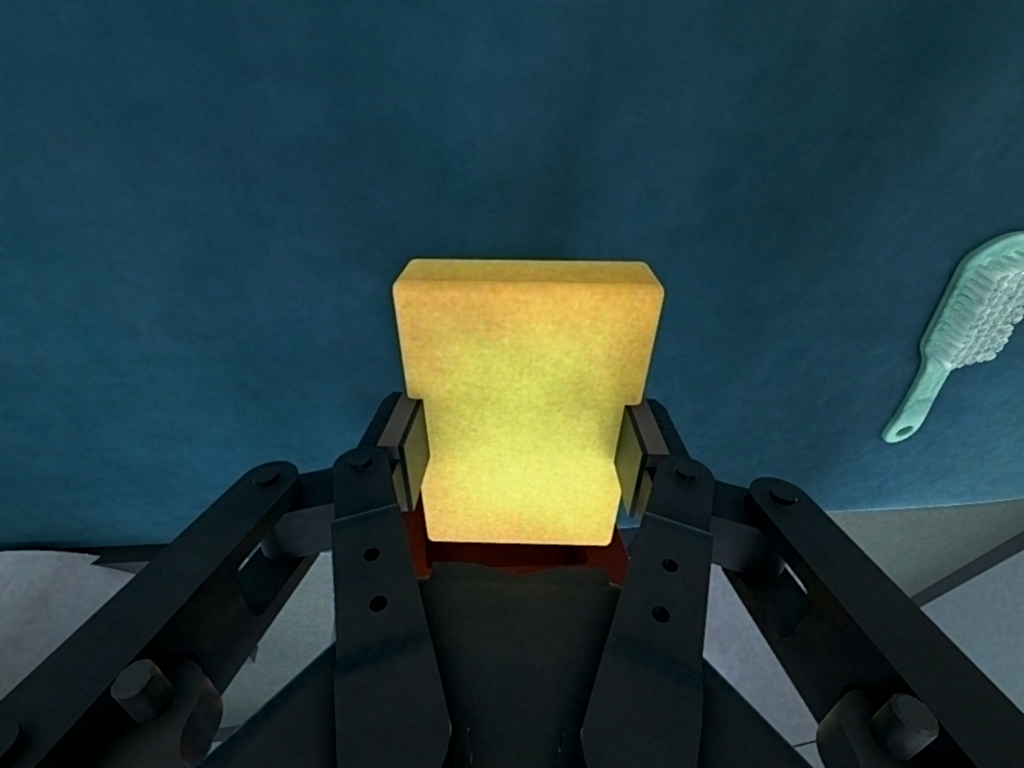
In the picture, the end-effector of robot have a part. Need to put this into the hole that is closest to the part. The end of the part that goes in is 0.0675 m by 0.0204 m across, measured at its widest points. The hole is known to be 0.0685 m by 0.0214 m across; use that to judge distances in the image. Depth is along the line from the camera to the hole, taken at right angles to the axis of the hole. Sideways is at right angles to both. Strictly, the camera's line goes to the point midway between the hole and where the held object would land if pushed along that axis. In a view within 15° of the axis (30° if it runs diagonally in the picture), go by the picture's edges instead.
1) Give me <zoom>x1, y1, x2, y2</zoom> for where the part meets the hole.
<zoom>290, 110, 830, 650</zoom>
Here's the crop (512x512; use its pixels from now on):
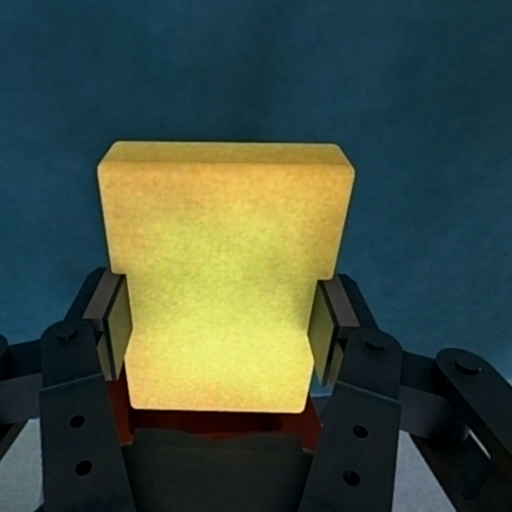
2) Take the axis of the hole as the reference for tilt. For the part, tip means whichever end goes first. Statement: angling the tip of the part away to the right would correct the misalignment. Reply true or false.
false
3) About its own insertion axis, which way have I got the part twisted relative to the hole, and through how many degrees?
Clockwise, through 13 degrees.
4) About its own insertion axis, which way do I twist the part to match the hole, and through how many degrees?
Counterclockwise, through 13 degrees.
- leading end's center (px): (217, 391)
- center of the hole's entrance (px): (207, 408)
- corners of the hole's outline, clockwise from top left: (127, 386), (270, 387), (284, 430), (128, 435)
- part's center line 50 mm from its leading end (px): (217, 295)
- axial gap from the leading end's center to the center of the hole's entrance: 16.0 mm
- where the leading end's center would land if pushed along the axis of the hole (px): (206, 411)
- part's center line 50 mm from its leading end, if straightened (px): (262, 310)
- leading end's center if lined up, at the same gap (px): (218, 388)
